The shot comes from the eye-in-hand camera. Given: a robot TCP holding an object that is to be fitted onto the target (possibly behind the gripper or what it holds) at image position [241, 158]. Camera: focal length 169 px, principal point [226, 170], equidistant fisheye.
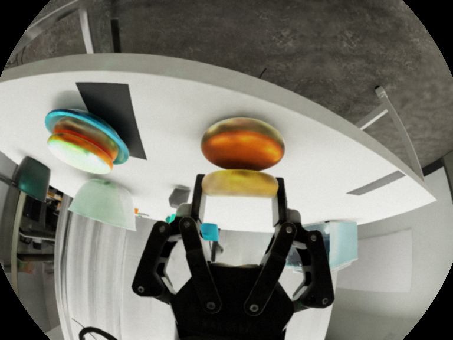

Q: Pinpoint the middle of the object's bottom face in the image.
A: [241, 175]
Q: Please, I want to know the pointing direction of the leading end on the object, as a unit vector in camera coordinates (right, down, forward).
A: [0.06, -0.98, 0.21]
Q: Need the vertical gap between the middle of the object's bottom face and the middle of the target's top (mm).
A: 7.1 mm
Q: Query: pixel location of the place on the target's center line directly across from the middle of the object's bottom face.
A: [241, 166]
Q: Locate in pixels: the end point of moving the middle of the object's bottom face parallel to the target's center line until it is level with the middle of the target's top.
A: [241, 167]
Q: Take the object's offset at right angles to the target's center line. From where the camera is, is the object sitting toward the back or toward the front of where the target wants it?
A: back
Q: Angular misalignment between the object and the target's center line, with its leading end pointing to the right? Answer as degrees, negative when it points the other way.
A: 0
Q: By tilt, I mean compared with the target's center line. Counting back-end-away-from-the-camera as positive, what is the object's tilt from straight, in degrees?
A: 12 degrees
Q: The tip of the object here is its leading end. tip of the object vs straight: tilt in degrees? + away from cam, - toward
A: -12°
